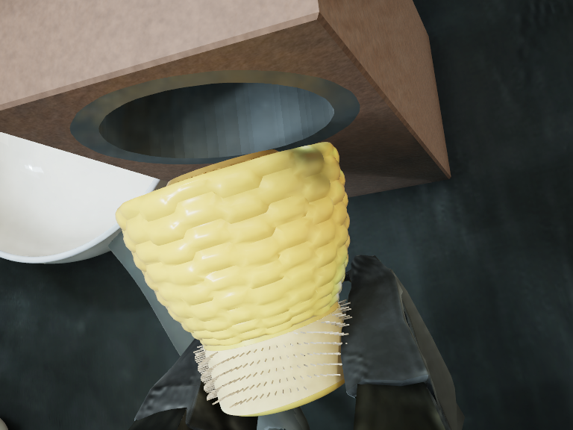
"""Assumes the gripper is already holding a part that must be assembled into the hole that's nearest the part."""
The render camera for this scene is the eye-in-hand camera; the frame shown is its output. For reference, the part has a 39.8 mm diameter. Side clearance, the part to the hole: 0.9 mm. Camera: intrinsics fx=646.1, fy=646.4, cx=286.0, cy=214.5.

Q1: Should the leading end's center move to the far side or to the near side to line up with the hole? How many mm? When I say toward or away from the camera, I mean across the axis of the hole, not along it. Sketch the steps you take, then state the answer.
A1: Leading end at (222, 166), hole at (219, 126)
Gap along the axis ≈ 7.9 mm
Pushed straight in, it lands at (217, 122)
Its miss has a component of 4.4 px to the near side
Scale that way ≈ 1.76 px/mm
Offset = 4.4 / 1.76 = 2.5 mm
Answer: Far side, 2.5 mm

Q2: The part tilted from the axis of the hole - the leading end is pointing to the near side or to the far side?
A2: Near side

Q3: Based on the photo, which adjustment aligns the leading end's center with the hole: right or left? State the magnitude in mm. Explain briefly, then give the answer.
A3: Leading end at (222, 166), hole at (219, 126)
Gap along the axis ≈ 7.9 mm
Pushed straight in, it lands at (217, 122)
Its miss has a component of 0.9 px left
Scale that way ≈ 5.65 px/mm
Offset = 0.9 / 5.65 = 0.2 mm
Answer: Right, 0.2 mm

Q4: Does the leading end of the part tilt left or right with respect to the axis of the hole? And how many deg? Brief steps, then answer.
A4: Leading end at (222, 166)
30 mm back along its center line: (273, 330)
If it were straight, that would be at (239, 341)
The difference has a component of 35.4 px right
At about 5.87 px/mm, that's 35.4 / 5.87 = 6.0 mm
Its rear end leans asin(6.0 / 30) = 12° that way, so its leading end points left
Answer: Left, 12°
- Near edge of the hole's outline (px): (214, 83)
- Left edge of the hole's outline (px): (100, 137)
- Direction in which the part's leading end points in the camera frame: [-0.30, -0.95, -0.03]
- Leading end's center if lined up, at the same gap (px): (223, 169)
